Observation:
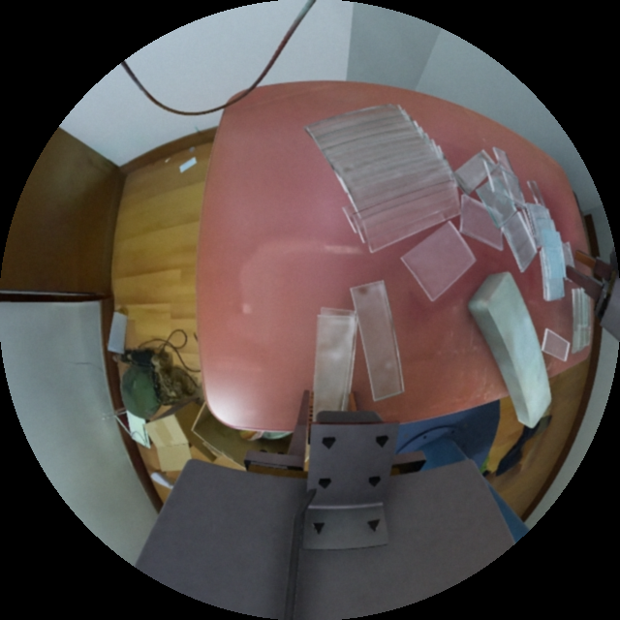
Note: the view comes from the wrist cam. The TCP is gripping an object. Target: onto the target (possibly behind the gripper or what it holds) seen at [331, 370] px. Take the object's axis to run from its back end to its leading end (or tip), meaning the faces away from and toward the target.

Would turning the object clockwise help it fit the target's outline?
Yes.

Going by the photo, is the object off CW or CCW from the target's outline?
It's off 3° CCW.

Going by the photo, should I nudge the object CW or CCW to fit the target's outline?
Nudge it 3° CW.

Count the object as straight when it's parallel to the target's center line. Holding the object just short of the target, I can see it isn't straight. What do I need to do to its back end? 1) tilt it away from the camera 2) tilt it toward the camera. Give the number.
2

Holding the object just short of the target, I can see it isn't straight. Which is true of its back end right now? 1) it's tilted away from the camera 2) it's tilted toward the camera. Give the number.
1

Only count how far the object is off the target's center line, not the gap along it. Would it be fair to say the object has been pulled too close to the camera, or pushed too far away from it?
pushed

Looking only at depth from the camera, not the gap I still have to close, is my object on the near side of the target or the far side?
It's on the far side.
